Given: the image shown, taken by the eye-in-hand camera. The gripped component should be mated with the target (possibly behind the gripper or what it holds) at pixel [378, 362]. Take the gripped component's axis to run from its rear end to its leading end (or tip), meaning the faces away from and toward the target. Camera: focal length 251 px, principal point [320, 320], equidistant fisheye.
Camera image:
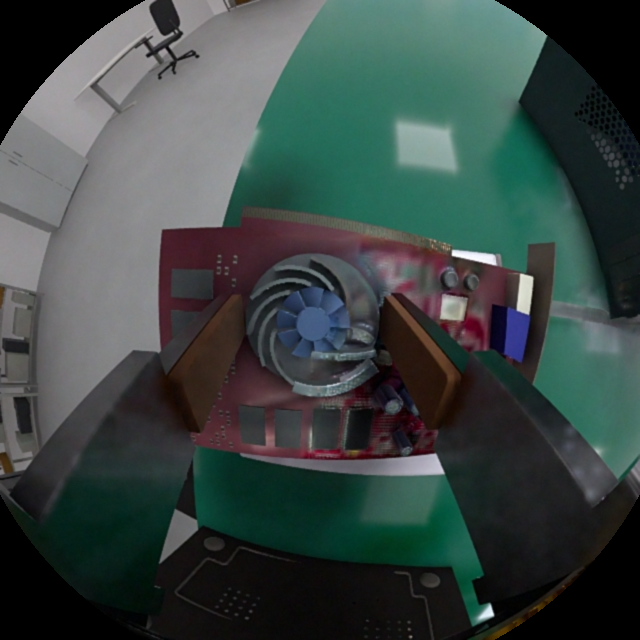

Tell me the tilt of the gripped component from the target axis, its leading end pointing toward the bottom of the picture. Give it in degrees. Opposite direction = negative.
-17
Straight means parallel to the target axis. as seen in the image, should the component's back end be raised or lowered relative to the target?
it should be raised.
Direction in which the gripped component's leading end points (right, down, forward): [-0.04, -0.18, 0.98]
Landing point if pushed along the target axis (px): [366, 354]
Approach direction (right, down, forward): [0.17, 0.12, 0.98]
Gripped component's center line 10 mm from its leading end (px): [374, 365]
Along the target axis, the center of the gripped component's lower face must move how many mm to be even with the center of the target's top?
Unclear when looking along the axis: roughly 46 to 62 mm. A side view would settle it.
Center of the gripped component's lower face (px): [368, 356]
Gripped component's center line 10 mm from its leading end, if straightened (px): [368, 357]
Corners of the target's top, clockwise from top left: [252, 246], [501, 254], [491, 470], [239, 457]
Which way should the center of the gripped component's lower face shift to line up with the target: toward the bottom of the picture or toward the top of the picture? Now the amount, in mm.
4.8 mm down
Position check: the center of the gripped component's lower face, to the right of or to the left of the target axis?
Left
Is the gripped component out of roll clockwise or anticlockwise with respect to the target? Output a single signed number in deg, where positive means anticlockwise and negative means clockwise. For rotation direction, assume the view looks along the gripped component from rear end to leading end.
-1
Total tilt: 21 deg
